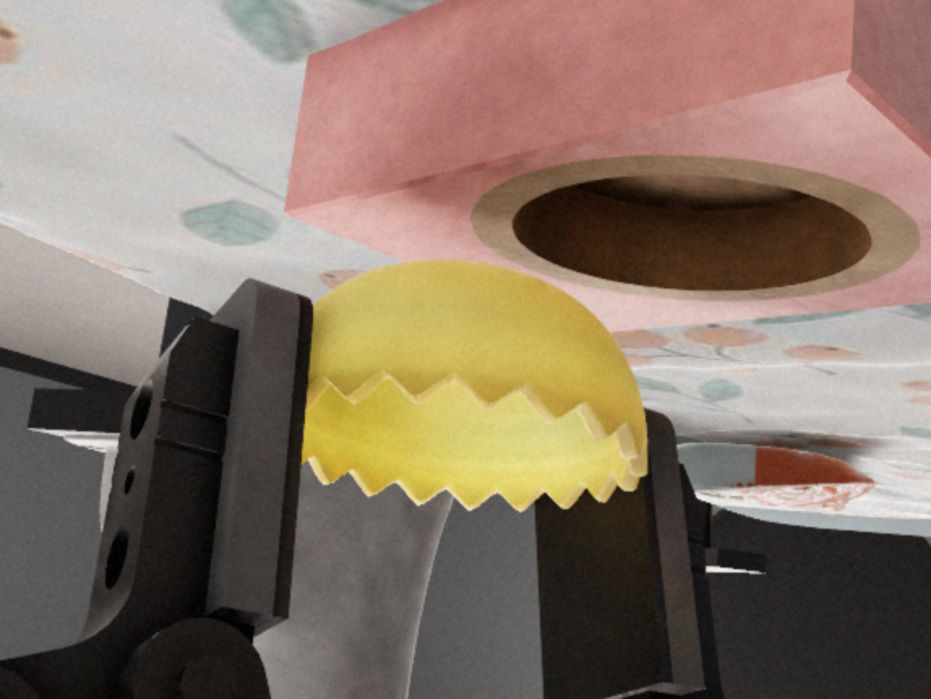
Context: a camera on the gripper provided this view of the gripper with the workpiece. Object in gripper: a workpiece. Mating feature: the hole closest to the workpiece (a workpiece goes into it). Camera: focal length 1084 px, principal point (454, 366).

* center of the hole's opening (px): (685, 241)
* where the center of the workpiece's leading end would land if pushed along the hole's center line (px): (475, 206)
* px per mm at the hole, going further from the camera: 2.6
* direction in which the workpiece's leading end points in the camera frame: [0.10, -0.93, 0.35]
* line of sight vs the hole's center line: 71 degrees
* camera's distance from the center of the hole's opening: 14.8 cm
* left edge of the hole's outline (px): (511, 226)
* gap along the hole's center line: 12.7 mm
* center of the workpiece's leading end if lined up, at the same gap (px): (678, 334)
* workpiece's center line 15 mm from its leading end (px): (452, 412)
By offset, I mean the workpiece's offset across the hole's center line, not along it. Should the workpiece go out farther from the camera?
Yes
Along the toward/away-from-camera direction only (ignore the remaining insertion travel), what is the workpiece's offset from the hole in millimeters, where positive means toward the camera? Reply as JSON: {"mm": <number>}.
{"mm": 6.8}
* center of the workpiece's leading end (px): (464, 301)
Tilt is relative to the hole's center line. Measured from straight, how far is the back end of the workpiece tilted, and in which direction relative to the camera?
9°, toward the camera
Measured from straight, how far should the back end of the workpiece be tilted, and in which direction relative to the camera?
9°, away from the camera
